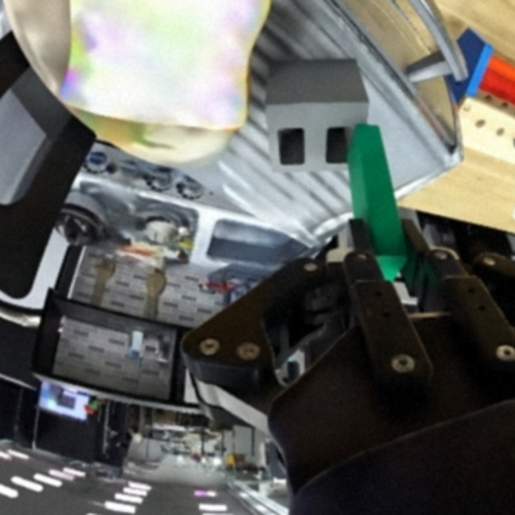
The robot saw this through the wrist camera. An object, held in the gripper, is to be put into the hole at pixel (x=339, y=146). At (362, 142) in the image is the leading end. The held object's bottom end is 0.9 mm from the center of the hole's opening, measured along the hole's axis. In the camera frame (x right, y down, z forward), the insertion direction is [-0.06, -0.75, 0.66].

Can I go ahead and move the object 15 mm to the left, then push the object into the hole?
Not yet. Tilt the object's rear end 2° to the right, pivoting on its leading end. Turn it 7° anticlockwise, as seen from its rear end. Then make that move, and guide it straight in.
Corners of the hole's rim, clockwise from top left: (326, 127), (353, 126), (350, 163), (325, 163)
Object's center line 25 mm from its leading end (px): (367, 171)
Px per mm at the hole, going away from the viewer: 1.2
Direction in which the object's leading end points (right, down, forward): [-0.02, -0.76, 0.65]
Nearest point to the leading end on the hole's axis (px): (339, 147)
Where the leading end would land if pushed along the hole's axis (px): (362, 141)
